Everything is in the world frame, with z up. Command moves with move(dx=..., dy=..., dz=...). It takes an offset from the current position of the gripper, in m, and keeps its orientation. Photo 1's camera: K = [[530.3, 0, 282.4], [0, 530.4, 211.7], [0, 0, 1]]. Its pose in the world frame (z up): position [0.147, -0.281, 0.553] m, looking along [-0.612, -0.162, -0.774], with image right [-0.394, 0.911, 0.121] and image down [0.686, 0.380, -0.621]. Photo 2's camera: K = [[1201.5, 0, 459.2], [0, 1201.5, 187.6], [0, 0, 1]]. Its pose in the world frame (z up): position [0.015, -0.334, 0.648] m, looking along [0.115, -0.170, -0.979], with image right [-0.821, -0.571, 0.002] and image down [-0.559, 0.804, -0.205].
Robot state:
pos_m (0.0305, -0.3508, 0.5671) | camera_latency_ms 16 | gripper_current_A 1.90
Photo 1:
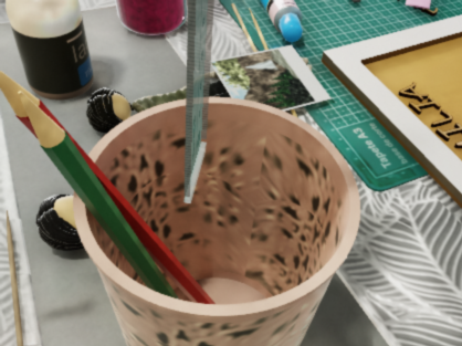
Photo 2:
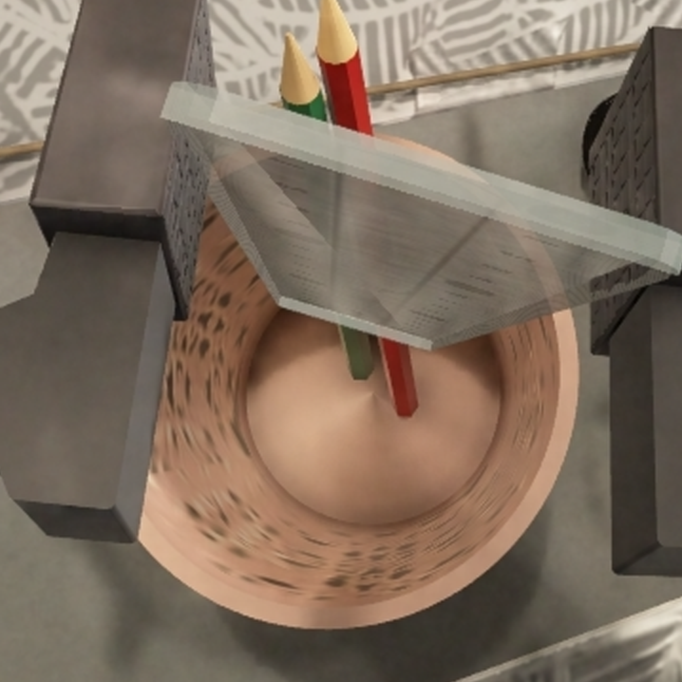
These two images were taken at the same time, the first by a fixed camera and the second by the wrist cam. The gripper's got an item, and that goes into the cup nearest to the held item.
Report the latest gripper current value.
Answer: 1.90 A
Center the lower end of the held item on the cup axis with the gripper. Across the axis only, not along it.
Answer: move(dx=-0.0010, dy=0.0093, dz=0.0000)
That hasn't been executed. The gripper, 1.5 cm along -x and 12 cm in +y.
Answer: move(dx=-0.0150, dy=0.1200, dz=0.0000)
